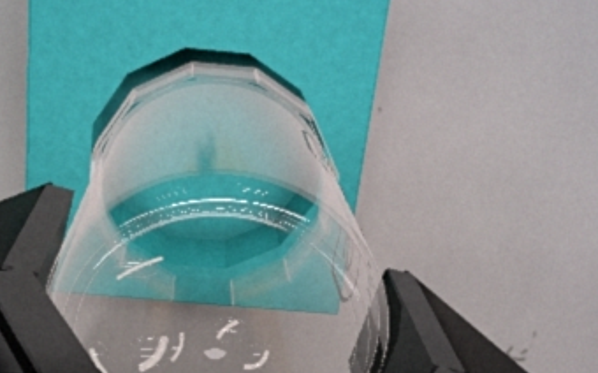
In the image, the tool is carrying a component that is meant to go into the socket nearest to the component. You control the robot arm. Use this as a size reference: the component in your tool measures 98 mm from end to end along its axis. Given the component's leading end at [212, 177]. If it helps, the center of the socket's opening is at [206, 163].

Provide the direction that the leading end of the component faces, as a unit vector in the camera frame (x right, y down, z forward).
[-0.02, -0.31, 0.95]

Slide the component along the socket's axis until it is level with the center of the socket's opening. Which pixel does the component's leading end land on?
[212, 173]

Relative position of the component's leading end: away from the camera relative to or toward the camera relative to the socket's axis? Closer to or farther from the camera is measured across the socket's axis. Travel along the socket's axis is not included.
away

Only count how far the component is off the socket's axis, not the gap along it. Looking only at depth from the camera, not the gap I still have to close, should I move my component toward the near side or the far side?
Toward the near side.

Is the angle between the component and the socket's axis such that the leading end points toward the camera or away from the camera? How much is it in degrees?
0°

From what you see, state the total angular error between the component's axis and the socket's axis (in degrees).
0°
